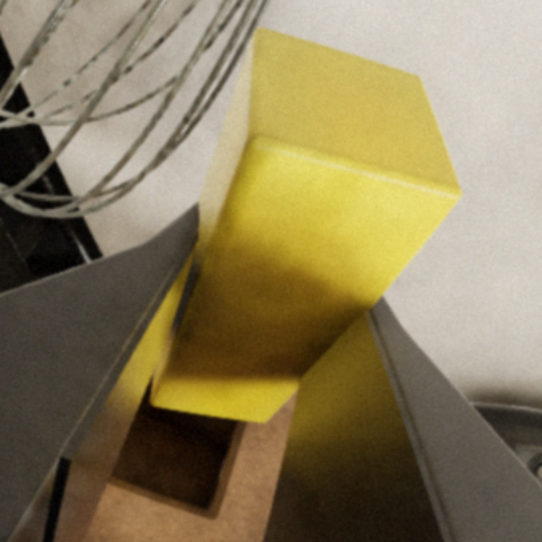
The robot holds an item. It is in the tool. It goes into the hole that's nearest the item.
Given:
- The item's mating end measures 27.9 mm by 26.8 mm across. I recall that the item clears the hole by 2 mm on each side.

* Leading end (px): (212, 366)
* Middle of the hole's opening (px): (168, 441)
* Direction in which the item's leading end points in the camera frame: [-0.28, 0.68, 0.67]
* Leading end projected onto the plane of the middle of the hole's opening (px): (202, 408)
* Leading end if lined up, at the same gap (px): (175, 402)
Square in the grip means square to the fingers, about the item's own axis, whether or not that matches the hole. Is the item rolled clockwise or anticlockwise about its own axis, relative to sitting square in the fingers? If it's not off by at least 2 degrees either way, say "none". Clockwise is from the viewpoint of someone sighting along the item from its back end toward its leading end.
Anticlockwise
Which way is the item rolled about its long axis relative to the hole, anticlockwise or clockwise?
Anticlockwise
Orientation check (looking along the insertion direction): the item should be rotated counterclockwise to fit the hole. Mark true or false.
False
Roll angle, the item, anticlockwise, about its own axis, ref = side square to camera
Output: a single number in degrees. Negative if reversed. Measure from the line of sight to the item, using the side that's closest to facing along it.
22
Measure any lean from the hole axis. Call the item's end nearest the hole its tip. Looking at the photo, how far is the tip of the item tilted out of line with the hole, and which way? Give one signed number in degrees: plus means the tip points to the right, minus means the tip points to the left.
-7°
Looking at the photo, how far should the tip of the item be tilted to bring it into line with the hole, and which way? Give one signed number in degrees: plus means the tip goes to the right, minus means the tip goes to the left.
7°
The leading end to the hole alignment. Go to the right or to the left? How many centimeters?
0.69 cm left
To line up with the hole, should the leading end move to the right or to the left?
Left
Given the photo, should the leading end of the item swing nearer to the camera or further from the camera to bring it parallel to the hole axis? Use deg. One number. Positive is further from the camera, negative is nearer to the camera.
-7
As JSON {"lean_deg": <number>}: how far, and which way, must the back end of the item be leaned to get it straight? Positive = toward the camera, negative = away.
{"lean_deg": -7}
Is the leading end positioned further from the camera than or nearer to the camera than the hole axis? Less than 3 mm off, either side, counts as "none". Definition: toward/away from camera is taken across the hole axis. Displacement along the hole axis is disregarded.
Further
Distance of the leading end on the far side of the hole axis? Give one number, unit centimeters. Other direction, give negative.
1.21
